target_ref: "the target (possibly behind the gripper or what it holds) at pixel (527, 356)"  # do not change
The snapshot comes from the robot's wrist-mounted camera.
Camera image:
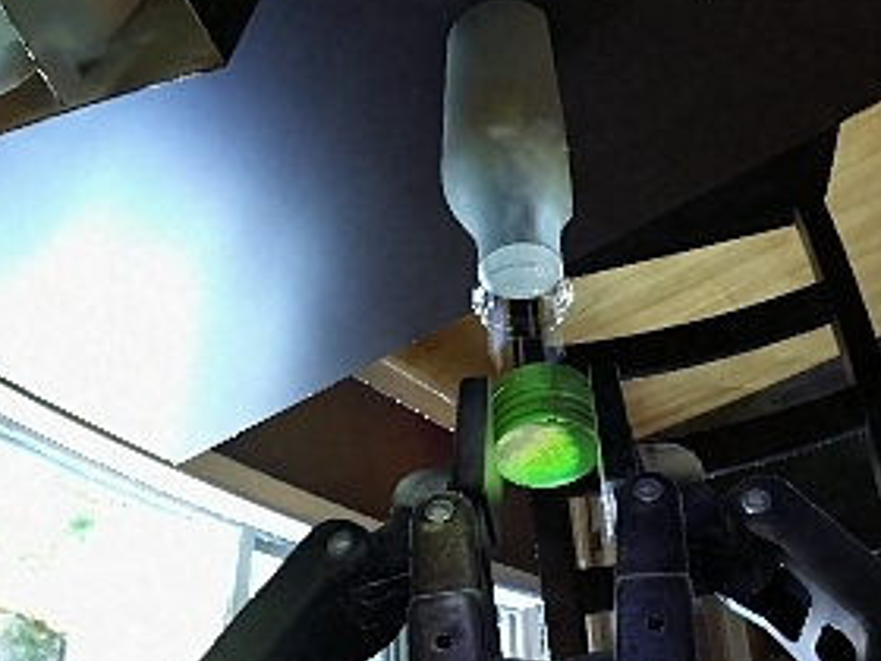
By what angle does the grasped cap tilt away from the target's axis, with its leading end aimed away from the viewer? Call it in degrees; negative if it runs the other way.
10.8

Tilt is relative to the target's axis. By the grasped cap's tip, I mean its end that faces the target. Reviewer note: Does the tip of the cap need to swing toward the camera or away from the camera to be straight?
The tip needs to swing 10.8° toward the camera.

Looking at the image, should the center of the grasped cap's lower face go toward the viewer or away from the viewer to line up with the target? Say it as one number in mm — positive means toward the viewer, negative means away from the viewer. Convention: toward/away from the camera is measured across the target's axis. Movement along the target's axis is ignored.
-12

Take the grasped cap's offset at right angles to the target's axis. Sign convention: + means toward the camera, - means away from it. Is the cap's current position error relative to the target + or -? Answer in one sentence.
The error is +.

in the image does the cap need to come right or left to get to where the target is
left

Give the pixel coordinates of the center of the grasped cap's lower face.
[541, 399]

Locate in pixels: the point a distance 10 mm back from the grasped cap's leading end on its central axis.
[544, 431]

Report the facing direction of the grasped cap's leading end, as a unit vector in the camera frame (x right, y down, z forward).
[-0.07, -0.62, 0.78]

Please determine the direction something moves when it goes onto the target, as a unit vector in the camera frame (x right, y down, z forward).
[-0.08, -0.76, 0.65]

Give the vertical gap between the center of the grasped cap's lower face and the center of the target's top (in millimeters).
21 mm

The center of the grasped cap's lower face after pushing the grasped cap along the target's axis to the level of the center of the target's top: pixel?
[534, 328]

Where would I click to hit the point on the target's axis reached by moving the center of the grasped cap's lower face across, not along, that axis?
[533, 424]
